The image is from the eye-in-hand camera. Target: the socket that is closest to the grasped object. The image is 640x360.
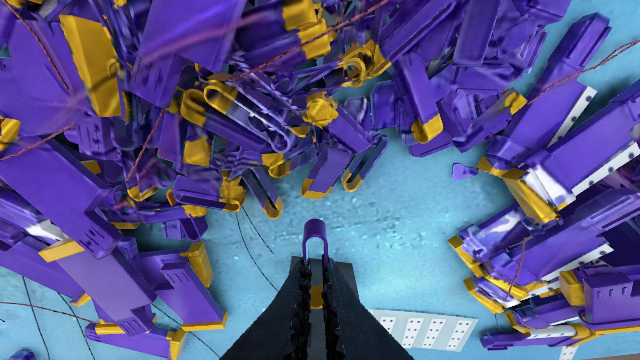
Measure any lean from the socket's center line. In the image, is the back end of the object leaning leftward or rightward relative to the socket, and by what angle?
Leftward, 10°
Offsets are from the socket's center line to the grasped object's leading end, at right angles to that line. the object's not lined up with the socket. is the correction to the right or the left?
to the left
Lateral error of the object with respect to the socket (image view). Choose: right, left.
Right
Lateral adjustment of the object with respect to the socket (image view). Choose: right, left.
Left
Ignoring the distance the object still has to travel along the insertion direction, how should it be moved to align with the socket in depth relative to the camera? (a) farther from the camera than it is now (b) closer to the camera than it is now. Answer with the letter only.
a
